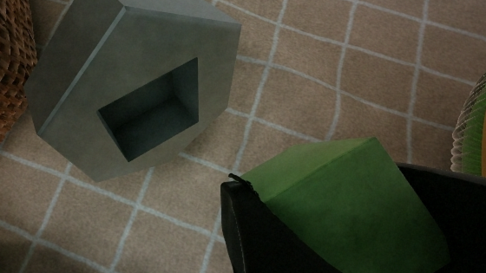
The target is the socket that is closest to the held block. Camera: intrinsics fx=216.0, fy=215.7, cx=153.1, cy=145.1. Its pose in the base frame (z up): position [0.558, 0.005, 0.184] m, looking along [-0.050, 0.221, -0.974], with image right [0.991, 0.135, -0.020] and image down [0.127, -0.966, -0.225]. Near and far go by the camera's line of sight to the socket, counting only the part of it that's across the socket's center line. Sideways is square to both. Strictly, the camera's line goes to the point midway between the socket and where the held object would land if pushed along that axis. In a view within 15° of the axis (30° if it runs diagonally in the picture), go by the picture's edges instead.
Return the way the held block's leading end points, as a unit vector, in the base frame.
[-0.62, 0.78, 0.11]

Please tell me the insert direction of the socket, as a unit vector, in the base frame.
[-0.58, 0.75, -0.32]

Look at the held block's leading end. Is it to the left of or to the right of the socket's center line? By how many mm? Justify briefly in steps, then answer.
Leading end at (277, 167), socket at (157, 118)
Gap along the axis ≈ 36.4 mm
Pushed straight in, it lands at (209, 98)
Its miss has a component of 52.8 px right
Scale that way ≈ 2.61 px/mm
Offset = 52.8 / 2.61 = 20.2 mm
=> right, 20.2 mm

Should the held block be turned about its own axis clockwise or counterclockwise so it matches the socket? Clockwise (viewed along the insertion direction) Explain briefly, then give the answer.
Across its leading end, its midline runs from (231, 194) to (324, 139)
Matched to the socket, that would run from (233, 195) to (320, 140)
So it's rolled about 6° counterclockwise
=> clockwise

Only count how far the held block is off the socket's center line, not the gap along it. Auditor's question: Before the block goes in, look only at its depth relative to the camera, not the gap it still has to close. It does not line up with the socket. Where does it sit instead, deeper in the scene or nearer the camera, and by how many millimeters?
Deeper in the scene, 14.0 mm

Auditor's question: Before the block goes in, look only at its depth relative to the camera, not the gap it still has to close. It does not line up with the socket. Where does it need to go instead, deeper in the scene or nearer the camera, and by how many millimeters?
Nearer the camera, 14.0 mm

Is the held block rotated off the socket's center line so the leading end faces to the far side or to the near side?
near side
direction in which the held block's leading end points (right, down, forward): [-0.51, -0.86, 0.09]
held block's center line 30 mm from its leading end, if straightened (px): (368, 259)
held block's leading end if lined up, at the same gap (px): (217, 200)
